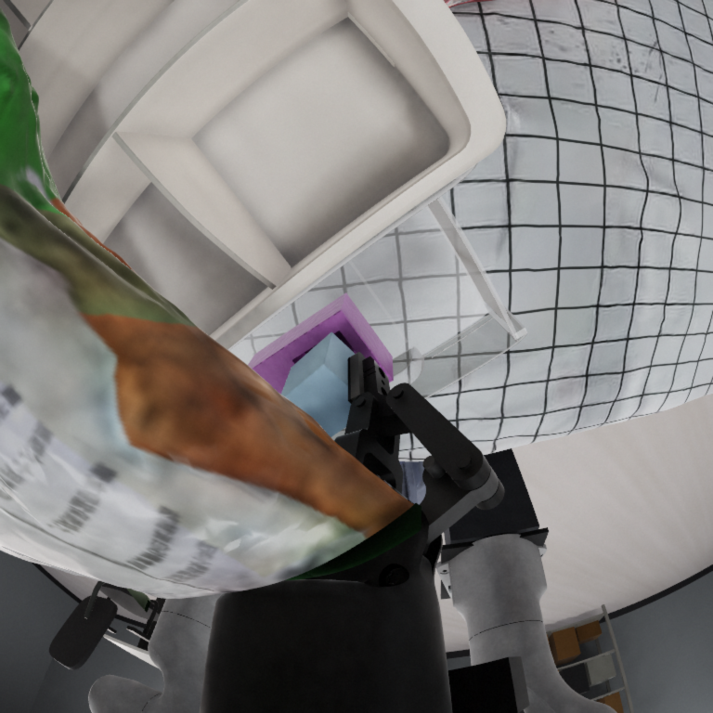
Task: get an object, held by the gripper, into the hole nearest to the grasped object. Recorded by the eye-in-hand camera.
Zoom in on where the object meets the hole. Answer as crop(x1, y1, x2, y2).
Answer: crop(250, 280, 410, 440)
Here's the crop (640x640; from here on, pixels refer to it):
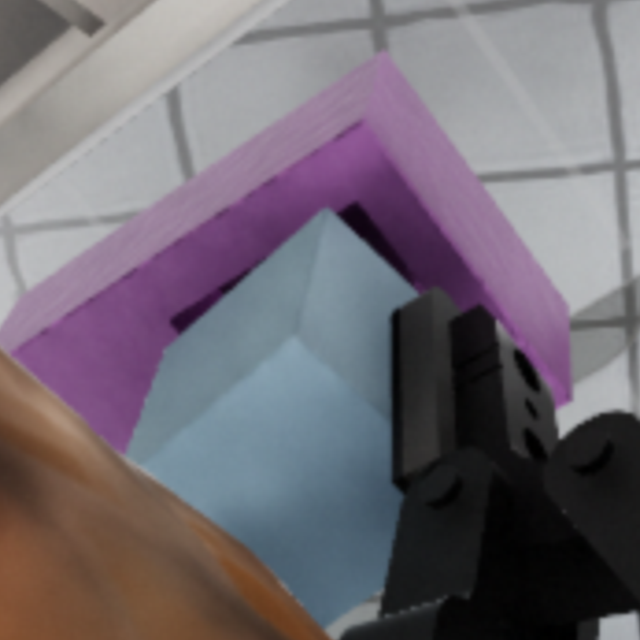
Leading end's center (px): [328, 356]
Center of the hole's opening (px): [331, 352]
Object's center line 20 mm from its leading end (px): [312, 434]
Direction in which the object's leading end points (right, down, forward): [0.05, -0.50, 0.87]
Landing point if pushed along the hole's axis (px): [335, 329]

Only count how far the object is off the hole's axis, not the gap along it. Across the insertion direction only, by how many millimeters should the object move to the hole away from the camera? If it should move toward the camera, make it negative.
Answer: +4.1 mm

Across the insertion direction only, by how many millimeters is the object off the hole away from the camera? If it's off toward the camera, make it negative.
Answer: -4.1 mm

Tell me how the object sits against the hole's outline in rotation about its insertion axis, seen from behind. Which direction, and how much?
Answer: Counterclockwise, 9 degrees

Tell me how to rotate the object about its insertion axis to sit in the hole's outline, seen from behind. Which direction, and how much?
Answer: Clockwise, 9 degrees

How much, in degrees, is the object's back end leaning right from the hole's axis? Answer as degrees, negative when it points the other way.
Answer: +1

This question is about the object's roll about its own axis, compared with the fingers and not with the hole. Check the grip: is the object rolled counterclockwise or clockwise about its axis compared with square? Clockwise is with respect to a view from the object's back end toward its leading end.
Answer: Counterclockwise

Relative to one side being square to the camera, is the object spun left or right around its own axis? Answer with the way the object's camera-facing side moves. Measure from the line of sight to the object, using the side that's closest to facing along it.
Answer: Right
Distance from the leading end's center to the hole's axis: 4.1 mm
